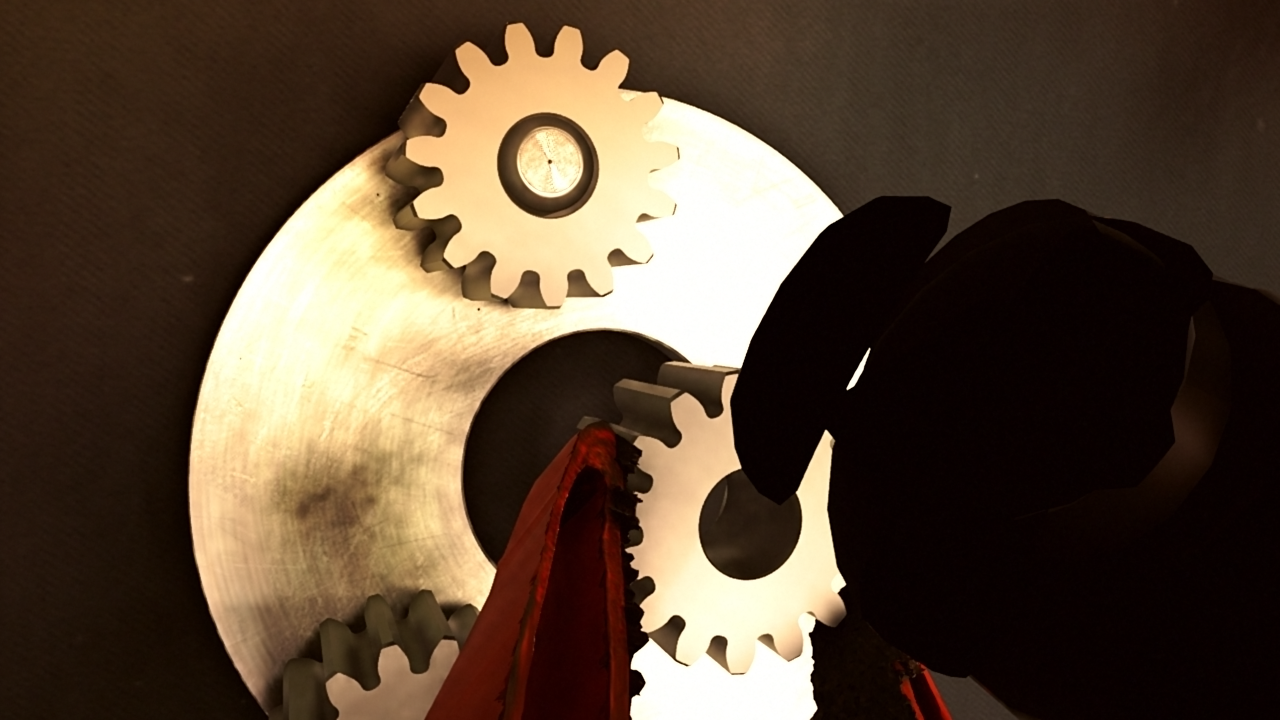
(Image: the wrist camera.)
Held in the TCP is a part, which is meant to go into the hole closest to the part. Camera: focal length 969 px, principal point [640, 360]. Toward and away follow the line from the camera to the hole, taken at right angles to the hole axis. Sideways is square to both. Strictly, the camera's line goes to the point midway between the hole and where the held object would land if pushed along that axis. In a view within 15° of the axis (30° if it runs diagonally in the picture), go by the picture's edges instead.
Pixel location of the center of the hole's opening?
[603, 469]
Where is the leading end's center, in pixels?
[683, 491]
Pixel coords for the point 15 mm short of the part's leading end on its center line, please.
[721, 509]
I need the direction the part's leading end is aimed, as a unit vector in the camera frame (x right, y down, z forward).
[-0.33, -0.05, 0.94]
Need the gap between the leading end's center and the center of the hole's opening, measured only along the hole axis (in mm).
22.0
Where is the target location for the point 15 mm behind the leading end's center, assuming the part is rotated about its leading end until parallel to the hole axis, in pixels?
[722, 510]
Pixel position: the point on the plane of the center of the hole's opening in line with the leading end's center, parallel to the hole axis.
[637, 469]
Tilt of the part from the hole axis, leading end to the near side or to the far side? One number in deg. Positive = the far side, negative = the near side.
1
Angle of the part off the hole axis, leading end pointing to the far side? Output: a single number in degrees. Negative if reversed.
1
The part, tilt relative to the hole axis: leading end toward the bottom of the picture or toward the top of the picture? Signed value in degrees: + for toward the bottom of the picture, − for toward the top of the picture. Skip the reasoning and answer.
0
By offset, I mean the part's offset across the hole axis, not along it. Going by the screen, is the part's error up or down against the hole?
The error is up on the screen.
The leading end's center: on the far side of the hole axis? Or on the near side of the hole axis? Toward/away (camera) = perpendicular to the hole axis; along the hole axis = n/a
Far side
